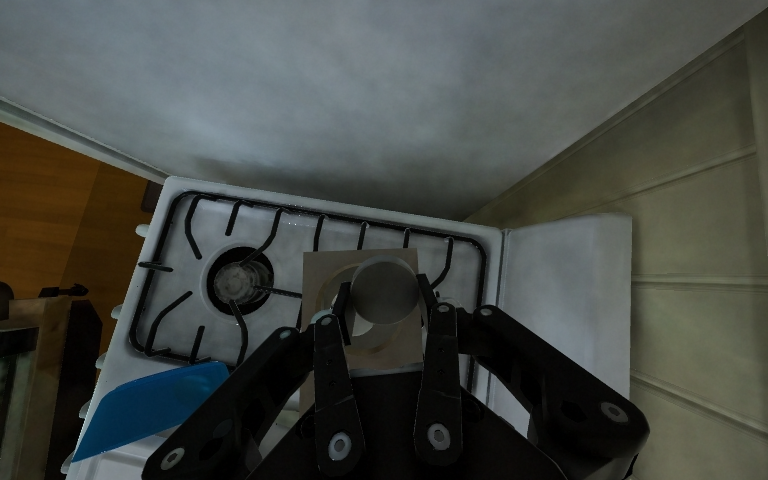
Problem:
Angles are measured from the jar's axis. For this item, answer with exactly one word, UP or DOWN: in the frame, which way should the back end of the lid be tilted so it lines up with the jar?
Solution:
UP
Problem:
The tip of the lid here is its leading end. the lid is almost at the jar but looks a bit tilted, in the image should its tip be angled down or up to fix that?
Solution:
its tip should be angled down.
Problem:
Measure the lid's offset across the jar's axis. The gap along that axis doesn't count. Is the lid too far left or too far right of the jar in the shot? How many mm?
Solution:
Right, 25.7 mm
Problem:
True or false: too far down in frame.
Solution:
False
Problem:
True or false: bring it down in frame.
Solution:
True
